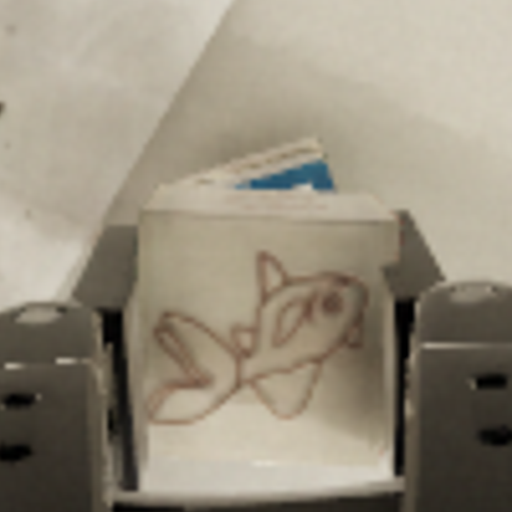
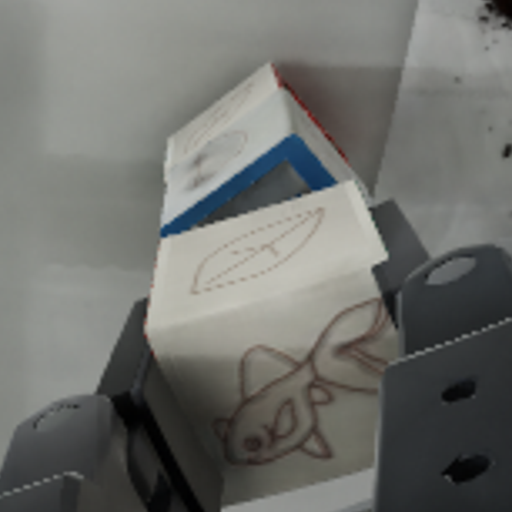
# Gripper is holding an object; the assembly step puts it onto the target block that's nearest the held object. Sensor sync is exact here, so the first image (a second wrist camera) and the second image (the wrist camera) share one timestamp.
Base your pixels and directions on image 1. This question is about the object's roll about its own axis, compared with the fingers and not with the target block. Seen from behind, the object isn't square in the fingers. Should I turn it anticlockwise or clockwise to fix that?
anticlockwise
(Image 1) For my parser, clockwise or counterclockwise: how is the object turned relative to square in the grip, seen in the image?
clockwise
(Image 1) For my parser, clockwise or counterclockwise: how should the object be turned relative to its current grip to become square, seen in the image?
counterclockwise
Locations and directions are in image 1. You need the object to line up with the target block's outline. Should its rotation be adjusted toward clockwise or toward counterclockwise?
It should be adjusted toward counterclockwise.
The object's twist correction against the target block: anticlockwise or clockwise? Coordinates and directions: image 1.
The twist correction is anticlockwise.
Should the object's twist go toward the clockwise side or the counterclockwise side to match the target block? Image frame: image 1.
counterclockwise
